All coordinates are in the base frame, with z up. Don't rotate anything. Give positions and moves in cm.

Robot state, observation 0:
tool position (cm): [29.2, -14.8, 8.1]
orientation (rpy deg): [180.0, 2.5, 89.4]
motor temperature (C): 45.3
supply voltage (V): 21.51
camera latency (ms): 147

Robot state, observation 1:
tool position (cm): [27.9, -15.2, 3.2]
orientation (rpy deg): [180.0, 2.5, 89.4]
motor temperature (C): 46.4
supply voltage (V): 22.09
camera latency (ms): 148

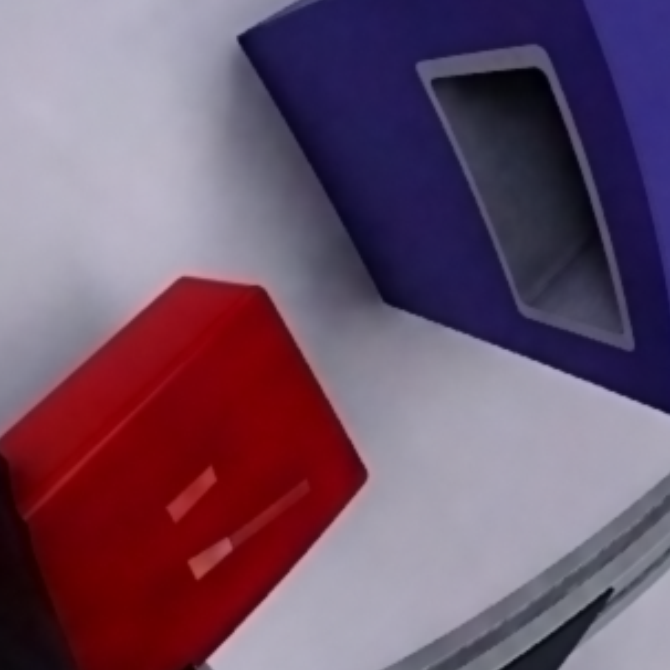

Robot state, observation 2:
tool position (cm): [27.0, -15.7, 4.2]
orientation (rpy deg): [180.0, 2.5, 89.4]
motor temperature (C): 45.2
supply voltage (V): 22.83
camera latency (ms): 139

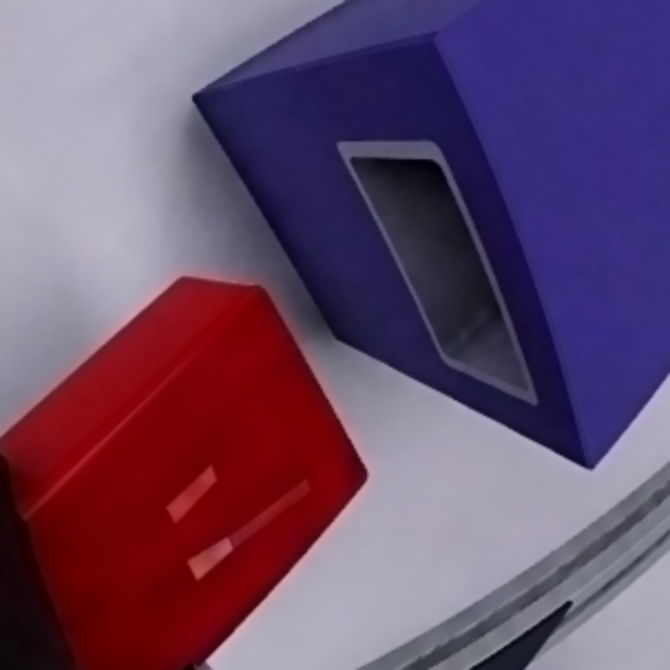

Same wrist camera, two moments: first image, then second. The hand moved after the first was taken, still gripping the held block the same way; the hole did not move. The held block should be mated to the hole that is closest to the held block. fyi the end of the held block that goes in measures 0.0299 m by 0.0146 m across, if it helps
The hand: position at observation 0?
[29.2, -14.8, 8.1]
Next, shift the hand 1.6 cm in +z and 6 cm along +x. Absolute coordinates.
[33.0, -15.7, 5.8]
